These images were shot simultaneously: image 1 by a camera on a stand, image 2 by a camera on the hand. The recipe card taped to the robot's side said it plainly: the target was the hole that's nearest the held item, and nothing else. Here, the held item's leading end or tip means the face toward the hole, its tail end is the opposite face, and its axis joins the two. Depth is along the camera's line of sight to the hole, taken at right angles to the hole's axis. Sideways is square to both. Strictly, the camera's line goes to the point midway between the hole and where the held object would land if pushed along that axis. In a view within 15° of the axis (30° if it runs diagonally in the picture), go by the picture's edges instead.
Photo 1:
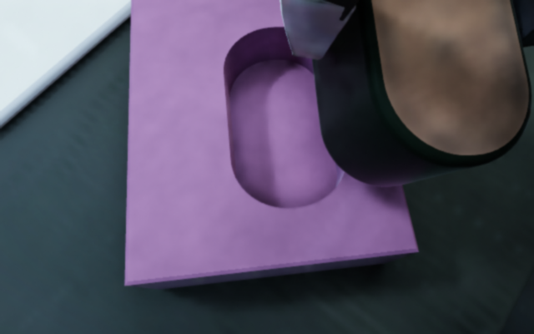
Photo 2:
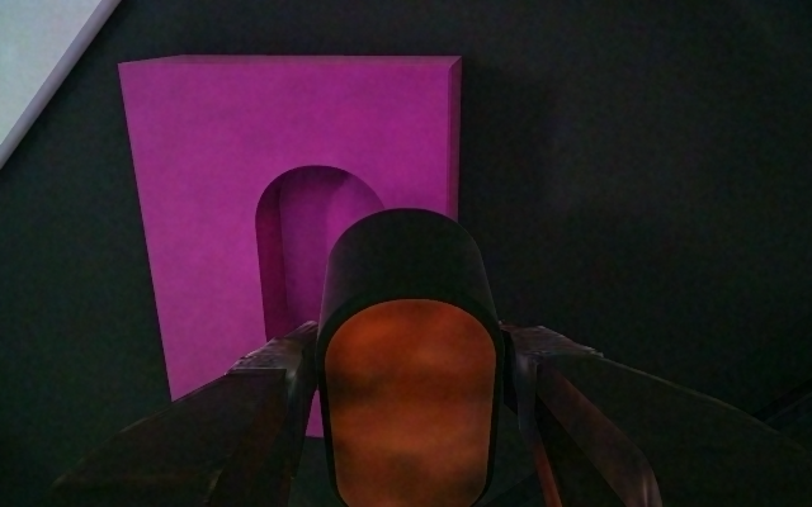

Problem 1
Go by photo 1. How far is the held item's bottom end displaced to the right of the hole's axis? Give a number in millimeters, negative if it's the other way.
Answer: 25
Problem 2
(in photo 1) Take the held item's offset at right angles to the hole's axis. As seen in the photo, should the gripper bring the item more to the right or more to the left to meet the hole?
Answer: It should bring it more to the left.
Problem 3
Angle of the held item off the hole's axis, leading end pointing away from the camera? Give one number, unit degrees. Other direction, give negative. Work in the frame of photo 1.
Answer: 6.2
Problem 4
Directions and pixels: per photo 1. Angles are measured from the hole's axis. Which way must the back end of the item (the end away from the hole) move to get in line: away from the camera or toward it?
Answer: Away from the camera
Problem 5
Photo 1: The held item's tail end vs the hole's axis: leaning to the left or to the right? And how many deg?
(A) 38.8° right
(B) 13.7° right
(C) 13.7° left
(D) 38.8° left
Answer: B
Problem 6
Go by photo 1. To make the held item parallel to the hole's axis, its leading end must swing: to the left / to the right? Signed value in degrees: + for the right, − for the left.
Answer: 13.7
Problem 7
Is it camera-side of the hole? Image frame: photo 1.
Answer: No.
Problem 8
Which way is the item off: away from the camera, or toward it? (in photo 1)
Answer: away
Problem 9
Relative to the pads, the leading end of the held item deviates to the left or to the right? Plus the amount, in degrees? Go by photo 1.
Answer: Right, 0.4°
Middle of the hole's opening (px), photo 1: x=282, y=108
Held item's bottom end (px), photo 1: x=370, y=72
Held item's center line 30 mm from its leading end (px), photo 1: x=433, y=13
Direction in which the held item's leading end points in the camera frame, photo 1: [-0.19, 0.18, 0.97]
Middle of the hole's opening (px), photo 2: x=325, y=286
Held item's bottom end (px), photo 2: x=405, y=326
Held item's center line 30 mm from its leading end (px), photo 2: x=410, y=414
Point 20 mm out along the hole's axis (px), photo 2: x=303, y=318
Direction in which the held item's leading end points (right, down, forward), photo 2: [-0.04, -0.52, 0.85]
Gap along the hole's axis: 19 mm
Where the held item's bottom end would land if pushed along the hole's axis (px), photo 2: x=415, y=296
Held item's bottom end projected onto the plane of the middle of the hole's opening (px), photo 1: x=357, y=104
